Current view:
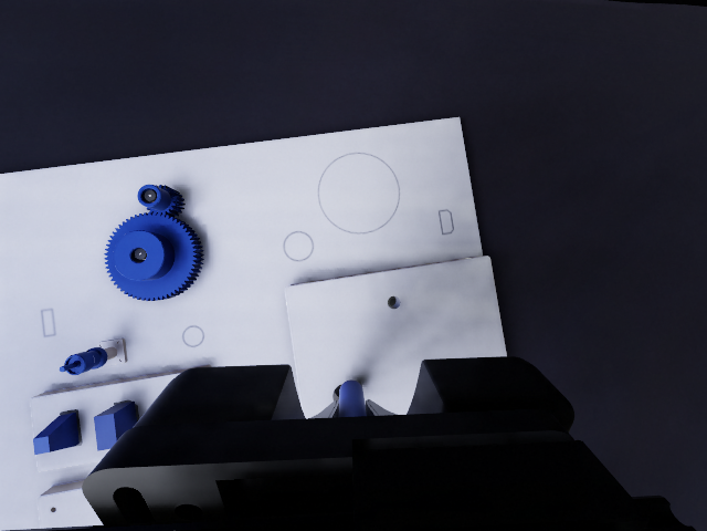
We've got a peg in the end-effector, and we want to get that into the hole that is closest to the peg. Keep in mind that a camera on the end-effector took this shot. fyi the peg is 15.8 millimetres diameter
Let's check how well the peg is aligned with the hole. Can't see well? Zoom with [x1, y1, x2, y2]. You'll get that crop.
[310, 320, 430, 440]
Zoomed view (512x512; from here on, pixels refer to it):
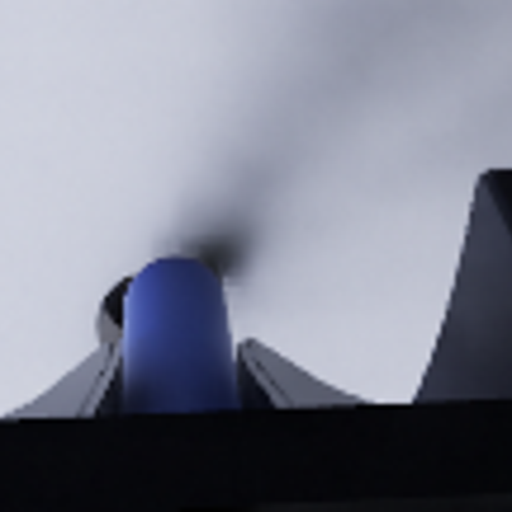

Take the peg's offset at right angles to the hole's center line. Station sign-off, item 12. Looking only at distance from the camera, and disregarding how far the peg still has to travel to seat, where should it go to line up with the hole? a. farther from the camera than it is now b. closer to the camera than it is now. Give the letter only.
a

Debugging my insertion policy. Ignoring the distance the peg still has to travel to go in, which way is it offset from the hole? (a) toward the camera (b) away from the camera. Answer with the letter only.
a

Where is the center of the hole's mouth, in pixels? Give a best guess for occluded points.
[149, 324]

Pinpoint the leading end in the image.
[175, 305]

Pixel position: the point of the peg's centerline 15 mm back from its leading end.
[177, 353]

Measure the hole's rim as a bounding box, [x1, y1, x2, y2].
[97, 272, 200, 377]

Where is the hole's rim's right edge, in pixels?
[201, 321]

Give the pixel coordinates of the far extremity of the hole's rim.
[151, 377]

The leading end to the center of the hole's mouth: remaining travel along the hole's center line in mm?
7.1 mm

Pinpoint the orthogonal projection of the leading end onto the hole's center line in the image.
[149, 346]

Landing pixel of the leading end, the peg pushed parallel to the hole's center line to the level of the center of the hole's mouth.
[173, 285]
